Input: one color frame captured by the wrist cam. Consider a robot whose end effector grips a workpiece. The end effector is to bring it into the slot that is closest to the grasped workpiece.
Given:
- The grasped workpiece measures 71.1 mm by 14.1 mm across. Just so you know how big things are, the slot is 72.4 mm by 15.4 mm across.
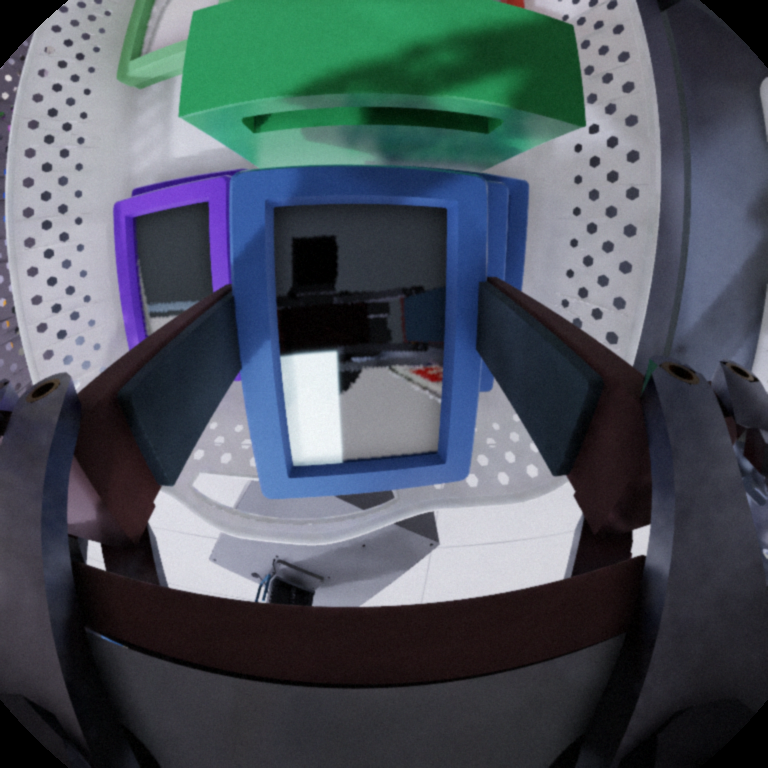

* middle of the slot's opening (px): (373, 116)
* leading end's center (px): (361, 168)
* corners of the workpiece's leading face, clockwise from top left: (228, 169), (489, 173), (469, 183), (240, 181)
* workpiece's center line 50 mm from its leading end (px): (363, 342)
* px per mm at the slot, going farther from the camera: 1.2
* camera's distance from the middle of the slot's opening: 10.5 cm
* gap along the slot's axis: 16.4 mm
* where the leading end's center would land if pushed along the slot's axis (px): (361, 116)
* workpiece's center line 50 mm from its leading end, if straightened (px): (363, 339)
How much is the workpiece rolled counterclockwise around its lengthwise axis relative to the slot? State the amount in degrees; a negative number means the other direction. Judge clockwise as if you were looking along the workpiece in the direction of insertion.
-6.0
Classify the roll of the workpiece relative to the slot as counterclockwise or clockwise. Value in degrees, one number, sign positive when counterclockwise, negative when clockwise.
-6.0
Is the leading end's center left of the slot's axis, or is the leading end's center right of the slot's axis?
left
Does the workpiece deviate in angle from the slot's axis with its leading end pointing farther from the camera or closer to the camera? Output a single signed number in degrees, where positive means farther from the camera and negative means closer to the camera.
4.4
